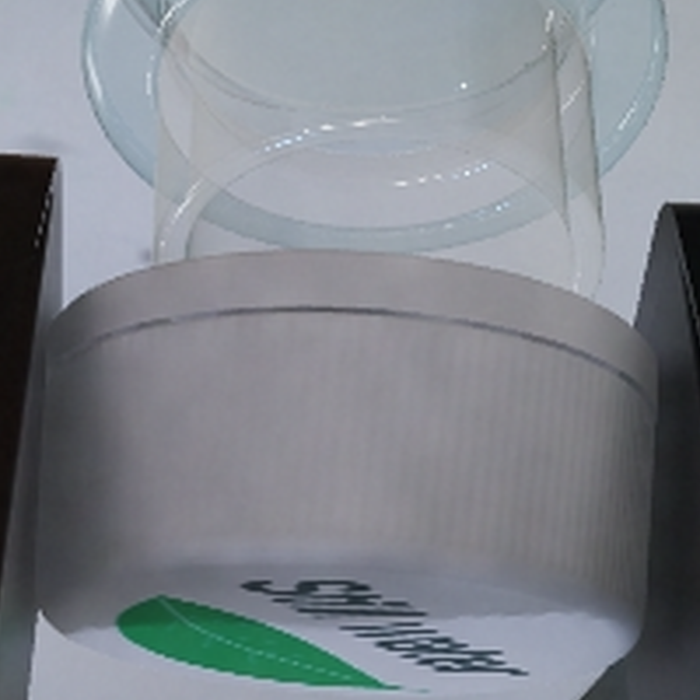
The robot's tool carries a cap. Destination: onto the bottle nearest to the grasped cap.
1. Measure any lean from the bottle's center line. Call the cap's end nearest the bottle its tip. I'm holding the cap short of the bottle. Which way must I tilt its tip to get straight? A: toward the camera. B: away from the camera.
B
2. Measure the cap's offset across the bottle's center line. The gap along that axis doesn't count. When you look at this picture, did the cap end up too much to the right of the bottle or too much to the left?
left
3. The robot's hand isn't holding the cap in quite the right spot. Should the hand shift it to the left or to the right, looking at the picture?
It should shift it to the right.
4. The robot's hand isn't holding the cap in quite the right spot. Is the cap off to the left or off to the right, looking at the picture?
It's off to the left.
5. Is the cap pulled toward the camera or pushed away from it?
pulled
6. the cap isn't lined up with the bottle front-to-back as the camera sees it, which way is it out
forward, toward the camera
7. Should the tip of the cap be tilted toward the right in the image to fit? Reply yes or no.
no
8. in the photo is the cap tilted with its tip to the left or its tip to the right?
right
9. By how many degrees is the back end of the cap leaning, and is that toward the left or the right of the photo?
4°, toward the left.
